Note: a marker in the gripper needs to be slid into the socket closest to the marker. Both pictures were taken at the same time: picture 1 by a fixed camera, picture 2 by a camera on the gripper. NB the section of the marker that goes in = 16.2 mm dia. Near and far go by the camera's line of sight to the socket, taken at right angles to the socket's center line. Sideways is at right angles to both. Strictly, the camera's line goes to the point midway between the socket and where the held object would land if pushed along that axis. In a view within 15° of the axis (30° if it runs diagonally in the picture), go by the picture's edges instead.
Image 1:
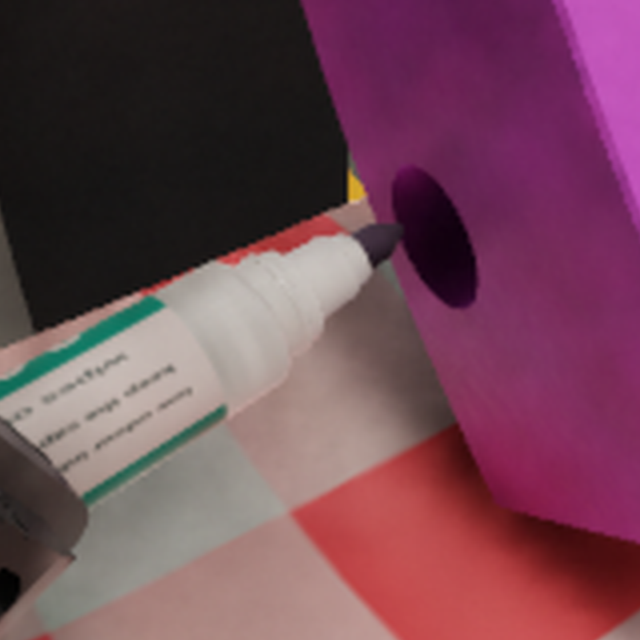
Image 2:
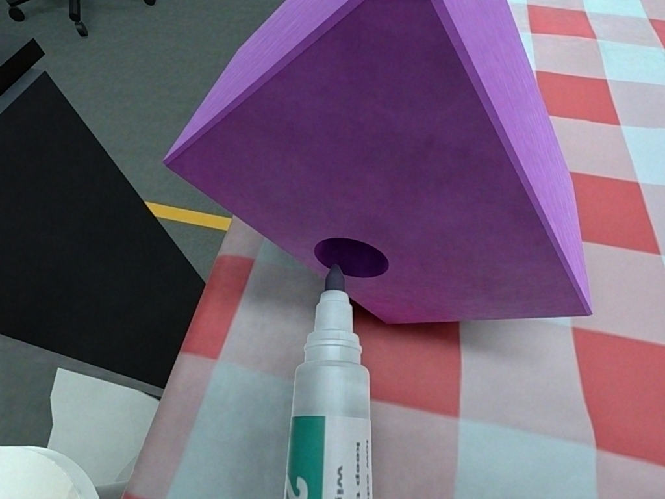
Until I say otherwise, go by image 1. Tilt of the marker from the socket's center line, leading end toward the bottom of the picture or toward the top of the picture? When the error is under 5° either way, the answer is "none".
Up
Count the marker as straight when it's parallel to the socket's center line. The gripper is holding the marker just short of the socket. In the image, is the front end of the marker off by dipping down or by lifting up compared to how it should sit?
up
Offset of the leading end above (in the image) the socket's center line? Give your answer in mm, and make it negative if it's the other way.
3
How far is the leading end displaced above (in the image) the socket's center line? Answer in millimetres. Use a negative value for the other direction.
3
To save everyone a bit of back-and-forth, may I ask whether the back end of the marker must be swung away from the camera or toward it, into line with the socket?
Away
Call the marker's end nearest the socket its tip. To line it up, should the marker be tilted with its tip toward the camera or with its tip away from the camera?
Tilt it 9° with its tip toward the camera.
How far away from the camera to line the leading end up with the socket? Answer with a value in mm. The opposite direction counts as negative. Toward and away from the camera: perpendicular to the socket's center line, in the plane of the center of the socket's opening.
-2
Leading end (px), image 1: (400, 227)
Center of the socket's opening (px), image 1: (432, 238)
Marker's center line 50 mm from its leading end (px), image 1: (85, 418)
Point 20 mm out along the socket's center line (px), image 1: (300, 292)
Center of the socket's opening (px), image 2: (350, 259)
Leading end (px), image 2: (335, 264)
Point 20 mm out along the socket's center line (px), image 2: (332, 331)
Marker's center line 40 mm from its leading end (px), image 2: (330, 441)
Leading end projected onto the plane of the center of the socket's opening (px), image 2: (338, 255)
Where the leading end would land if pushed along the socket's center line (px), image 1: (418, 220)
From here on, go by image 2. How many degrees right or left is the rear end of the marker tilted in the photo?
12° right.
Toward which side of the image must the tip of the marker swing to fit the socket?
Right
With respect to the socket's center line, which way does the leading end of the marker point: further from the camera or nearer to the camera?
Further
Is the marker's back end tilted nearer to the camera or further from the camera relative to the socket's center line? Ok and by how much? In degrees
Nearer, 2°
